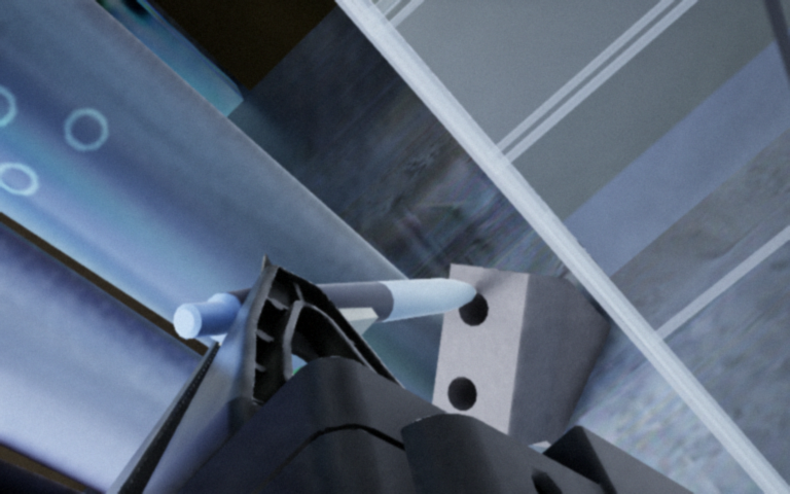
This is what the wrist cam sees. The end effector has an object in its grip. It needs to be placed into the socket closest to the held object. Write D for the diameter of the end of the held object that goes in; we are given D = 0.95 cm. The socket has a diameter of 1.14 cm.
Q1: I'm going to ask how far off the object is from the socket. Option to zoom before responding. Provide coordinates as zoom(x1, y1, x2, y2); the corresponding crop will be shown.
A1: zoom(420, 230, 550, 360)
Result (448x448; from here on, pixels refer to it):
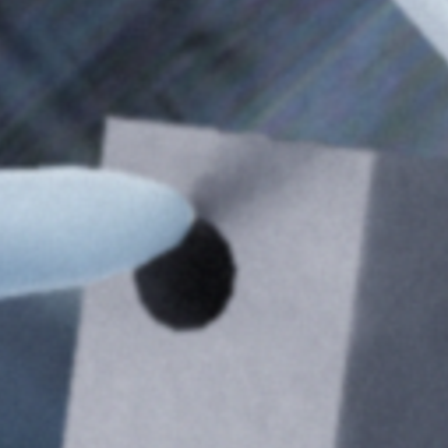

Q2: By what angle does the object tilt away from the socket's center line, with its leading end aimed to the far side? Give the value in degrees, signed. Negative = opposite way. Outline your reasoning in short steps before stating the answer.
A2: If it were straight, the object would be seen about 30° from end-on
It's seen about 20° from end-on
Its rear end leans 30 - 20 = 10° to the near side, so its leading end points to the far side
Final answer: 10

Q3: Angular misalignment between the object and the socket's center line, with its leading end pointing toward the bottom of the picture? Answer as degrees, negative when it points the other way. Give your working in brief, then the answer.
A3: Leading end at (182, 215)
30 mm back along its center line: (65, 226)
If it were straight, that would be at (14, 201)
The difference has a component of 21.8 px toward the bottom of the picture
At about 11.34 px/mm, that's 21.8 / 11.34 = 1.9 mm
Its rear end leans asin(1.9 / 30) = 4° that way, so its leading end points toward the top of the picture
Final answer: -4
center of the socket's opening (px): (184, 273)
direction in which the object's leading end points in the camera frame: [0.43, 0.02, 0.90]
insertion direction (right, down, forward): [0.57, 0.09, 0.81]
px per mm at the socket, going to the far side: 8.9
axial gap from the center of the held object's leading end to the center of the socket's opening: 1.0 mm
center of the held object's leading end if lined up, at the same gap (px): (179, 273)
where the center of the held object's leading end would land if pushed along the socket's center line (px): (187, 215)
